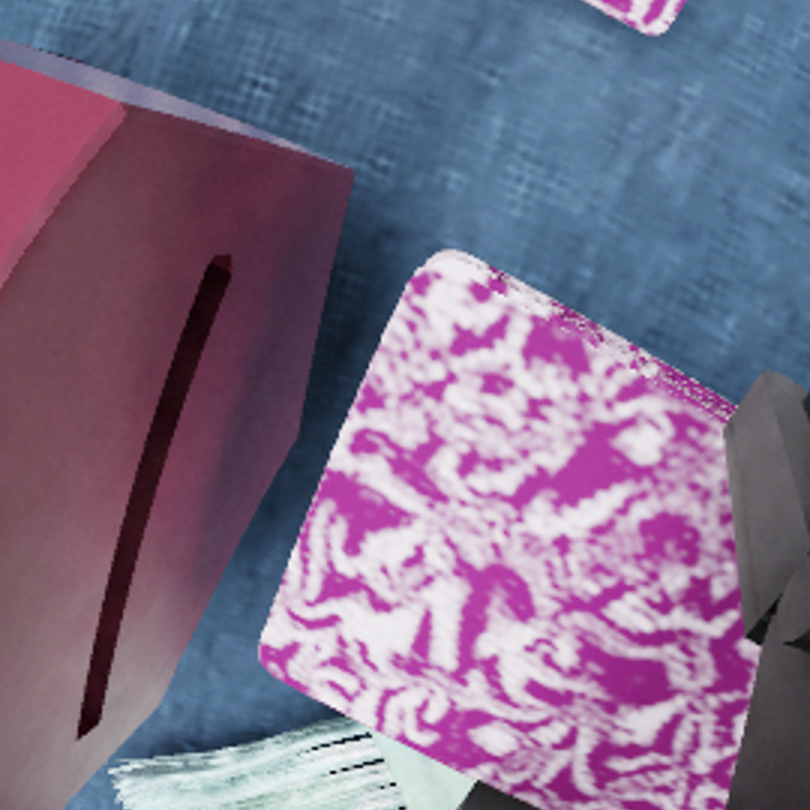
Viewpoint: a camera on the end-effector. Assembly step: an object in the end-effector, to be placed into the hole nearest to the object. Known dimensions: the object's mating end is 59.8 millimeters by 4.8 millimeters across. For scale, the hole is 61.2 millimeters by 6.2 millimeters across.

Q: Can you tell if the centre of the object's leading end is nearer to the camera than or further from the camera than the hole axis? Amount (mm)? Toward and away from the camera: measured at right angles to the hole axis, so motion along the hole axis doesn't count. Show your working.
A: Leading end at x=320, y=481, hole at x=133, y=527
Gap along the axis ≈ 15.4 mm
Pushed straight in, it lands at x=206, y=420
Its miss has a component of 14.3 px further from the camera
Scale that way ≈ 3.34 px/mm
Offset = 14.3 / 3.34 = 4.3 mm
So: Further, 4.3 mm
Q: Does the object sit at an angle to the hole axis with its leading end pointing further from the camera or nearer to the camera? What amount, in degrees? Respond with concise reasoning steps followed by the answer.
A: If it were straight, the object would be seen about 77° from end-on
It's seen about 80° from end-on
Its rear end leans 80 - 77 = 3° further from the camera, so its leading end points nearer to the camera
So: Nearer, 3°
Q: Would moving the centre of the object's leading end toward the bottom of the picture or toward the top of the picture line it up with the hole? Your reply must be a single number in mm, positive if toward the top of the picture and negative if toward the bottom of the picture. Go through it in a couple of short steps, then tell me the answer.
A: Leading end at x=320, y=481, hole at x=133, y=527
Gap along the axis ≈ 15.4 mm
Pushed straight in, it lands at x=206, y=420
Its miss has a component of 129.2 px toward the top of the picture
Scale that way ≈ 9.19 px/mm
Offset = 129.2 / 9.19 = 14.1 mm
So: -14.1
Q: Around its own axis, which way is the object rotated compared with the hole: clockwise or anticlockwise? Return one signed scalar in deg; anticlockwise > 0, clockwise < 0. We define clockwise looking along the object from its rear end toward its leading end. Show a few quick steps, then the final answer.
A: Across its leading end, its midline runs from x=259, y=650 to x=420, y=251
Matched to the hole, that would run from x=241, y=674 to x=435, y=246
So it's rolled about 12° anticlockwise
So: 12
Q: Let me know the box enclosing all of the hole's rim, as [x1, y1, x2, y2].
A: [77, 255, 232, 740]
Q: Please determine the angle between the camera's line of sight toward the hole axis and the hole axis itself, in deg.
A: 67°
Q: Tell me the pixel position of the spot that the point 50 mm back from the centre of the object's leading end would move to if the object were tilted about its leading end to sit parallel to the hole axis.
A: x=717, y=688
